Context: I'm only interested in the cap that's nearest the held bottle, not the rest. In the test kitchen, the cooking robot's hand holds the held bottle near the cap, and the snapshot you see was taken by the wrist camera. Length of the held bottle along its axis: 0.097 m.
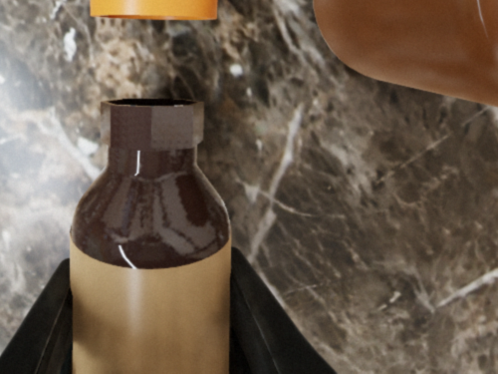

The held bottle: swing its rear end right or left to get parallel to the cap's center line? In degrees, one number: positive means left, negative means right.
0
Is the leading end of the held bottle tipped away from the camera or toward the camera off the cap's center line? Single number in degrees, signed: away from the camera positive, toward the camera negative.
+8
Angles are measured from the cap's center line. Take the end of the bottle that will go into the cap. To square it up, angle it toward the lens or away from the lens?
Toward the lens
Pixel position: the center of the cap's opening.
[153, 17]
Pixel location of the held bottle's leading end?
[152, 101]
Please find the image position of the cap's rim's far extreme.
[153, 19]
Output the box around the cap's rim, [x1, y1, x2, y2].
[99, 15, 208, 19]
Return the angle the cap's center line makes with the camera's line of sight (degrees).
88°
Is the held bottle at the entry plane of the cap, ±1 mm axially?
no
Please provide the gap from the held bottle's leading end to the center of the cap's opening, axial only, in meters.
0.0221 m
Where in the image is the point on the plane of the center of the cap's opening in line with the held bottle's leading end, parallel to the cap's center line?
[153, 17]
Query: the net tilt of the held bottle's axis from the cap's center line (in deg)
8°
